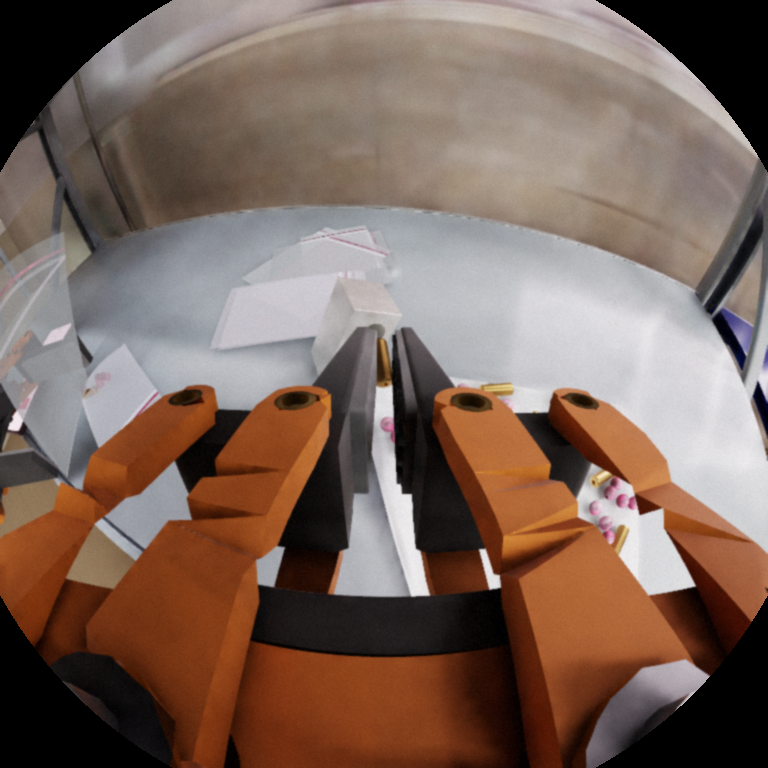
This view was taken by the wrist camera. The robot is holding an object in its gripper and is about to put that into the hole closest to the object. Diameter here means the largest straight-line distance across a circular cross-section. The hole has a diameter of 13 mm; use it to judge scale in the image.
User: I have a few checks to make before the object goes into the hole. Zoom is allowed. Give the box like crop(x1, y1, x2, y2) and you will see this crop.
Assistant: crop(270, 230, 450, 410)
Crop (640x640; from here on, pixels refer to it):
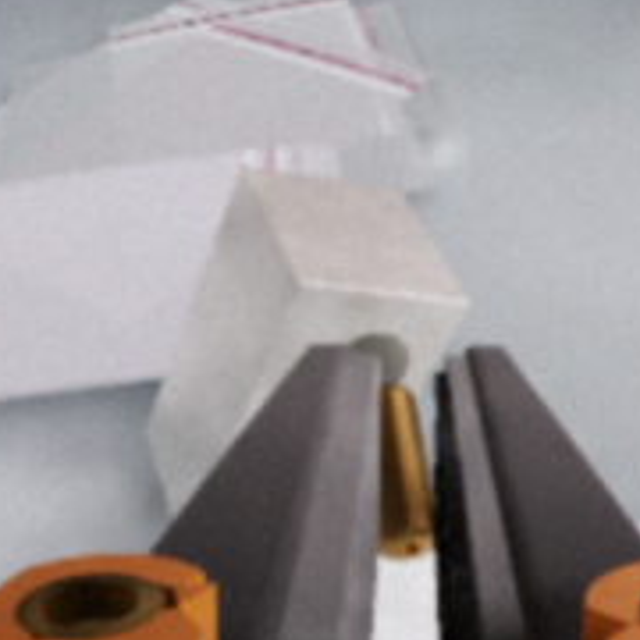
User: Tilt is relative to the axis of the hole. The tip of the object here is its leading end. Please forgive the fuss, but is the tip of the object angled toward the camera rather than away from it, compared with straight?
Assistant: Yes
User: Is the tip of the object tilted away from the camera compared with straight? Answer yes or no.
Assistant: no
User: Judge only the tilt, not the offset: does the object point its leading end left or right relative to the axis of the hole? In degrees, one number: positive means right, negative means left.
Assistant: +14
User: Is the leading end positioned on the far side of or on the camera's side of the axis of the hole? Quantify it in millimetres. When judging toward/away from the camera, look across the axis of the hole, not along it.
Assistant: Camera's side, 13.2 mm
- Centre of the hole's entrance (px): (364, 370)
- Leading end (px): (383, 398)
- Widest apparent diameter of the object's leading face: 64 px
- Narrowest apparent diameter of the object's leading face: 35 px
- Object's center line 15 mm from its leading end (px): (403, 513)
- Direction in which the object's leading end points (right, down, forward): [-0.15, -0.89, 0.43]
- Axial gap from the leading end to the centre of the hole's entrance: 17.0 mm
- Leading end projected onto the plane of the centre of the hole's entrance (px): (336, 305)
